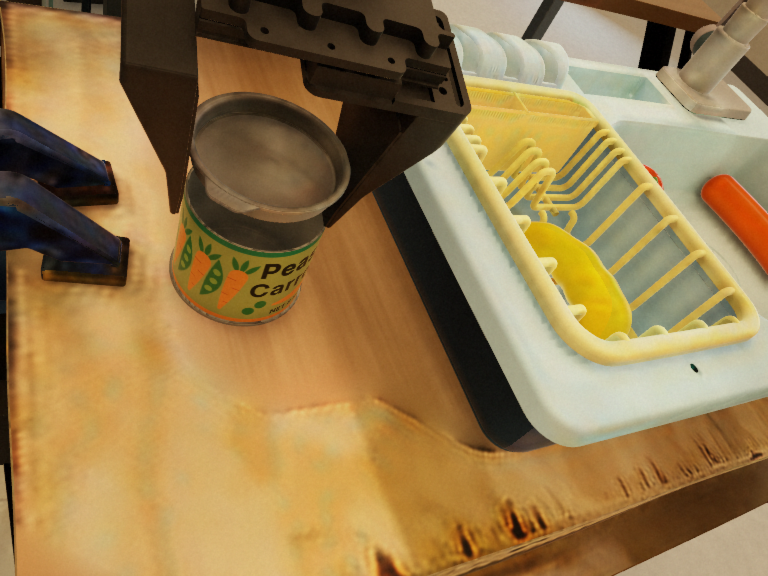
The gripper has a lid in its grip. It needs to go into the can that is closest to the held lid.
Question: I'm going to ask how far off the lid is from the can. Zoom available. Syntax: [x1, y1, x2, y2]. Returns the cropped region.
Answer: [160, 70, 430, 340]
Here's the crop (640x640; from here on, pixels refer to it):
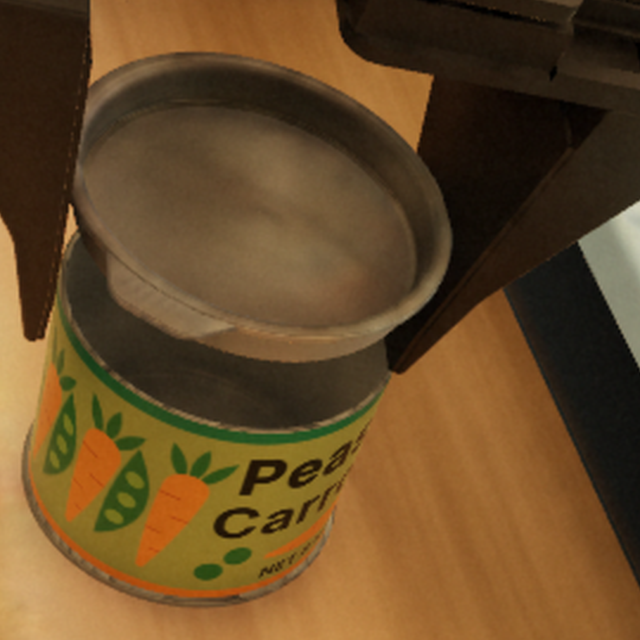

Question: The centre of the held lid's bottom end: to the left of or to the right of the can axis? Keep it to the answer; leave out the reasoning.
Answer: left

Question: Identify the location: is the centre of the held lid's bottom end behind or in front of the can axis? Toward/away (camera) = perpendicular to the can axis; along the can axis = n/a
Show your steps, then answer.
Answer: Bottom at (252,227), can at (236,302)
Gap along the axis ≈ 25.0 mm
Pushed straight in, it lands at (223,329)
Its miss has a component of 29.3 px toward the viewer
Scale that way ≈ 3.72 px/mm
Offset = 29.3 / 3.72 = 7.9 mm
=> in front

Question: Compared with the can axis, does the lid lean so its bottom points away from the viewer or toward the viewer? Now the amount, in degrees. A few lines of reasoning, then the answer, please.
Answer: If it were straight, the lid would be seen about 50° from end-on
It's seen about 48° from end-on
Its top leans 50 - 48 = 2° toward the viewer, so its bottom points away from the viewer
=> away, 2°
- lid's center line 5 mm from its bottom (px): (260,206)
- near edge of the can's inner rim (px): (202,418)
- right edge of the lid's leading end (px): (417,285)
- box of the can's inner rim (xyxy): [68, 190, 391, 427]
